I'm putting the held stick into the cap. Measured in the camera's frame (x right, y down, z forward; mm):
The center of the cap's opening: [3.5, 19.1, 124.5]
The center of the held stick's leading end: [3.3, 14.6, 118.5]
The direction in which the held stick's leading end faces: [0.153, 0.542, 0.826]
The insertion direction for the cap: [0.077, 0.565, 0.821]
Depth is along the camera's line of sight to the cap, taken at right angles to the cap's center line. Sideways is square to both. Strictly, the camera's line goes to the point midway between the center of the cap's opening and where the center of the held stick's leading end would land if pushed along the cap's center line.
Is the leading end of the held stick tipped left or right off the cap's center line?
Right
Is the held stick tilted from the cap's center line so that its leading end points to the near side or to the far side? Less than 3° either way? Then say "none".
none
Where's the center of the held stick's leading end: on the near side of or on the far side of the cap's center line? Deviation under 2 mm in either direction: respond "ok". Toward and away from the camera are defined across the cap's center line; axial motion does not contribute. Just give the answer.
ok
